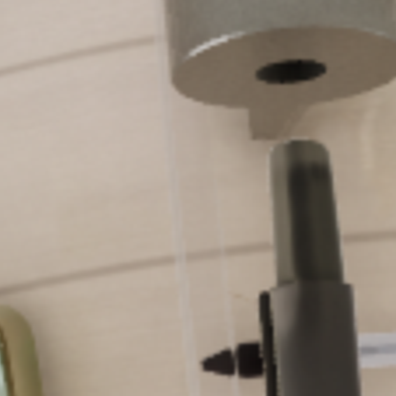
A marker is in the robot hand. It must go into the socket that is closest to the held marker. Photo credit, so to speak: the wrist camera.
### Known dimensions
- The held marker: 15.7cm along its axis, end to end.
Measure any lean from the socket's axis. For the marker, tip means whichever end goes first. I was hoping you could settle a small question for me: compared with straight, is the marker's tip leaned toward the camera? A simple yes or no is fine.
No
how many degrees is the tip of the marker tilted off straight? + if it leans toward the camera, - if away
-6°
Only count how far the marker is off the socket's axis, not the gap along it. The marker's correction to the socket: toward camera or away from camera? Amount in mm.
Toward camera, 7 mm.
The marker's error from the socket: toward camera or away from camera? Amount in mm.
Away from camera, 7 mm.
